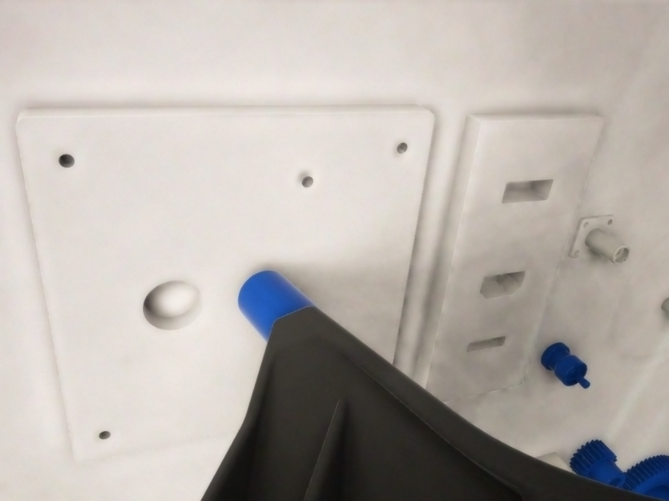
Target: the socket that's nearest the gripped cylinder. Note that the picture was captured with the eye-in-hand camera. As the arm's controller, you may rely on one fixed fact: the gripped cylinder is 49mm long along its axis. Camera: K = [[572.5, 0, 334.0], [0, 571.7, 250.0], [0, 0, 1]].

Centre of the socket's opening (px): [174, 306]
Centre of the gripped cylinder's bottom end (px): [263, 295]
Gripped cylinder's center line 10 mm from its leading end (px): [278, 310]
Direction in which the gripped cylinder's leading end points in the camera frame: [-0.49, -0.33, 0.81]
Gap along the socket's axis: 9.6 mm
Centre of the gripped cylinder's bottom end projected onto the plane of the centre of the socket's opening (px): [255, 278]
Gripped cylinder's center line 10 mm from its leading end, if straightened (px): [273, 315]
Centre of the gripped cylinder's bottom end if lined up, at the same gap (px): [178, 325]

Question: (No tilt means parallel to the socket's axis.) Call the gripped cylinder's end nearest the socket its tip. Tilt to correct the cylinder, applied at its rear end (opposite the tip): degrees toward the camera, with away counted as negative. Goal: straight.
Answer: -5.3°

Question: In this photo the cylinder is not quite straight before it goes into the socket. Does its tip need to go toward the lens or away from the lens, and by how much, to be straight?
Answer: Toward the lens, 5.3°

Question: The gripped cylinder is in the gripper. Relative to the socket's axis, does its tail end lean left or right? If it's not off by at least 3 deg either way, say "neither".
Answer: Right

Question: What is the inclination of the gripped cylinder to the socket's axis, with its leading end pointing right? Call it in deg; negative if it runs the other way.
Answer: -9.4

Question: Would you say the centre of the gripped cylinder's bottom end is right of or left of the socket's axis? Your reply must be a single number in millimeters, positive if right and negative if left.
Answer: 24.6
